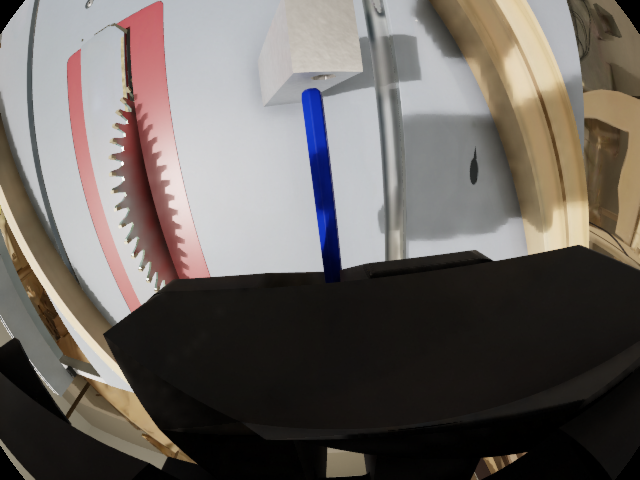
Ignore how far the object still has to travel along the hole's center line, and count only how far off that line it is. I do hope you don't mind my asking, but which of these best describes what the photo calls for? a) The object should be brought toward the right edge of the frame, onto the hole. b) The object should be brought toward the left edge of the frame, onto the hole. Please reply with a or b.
a
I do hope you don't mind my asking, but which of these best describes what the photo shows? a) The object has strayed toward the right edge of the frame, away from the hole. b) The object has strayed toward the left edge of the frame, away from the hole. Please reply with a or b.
b
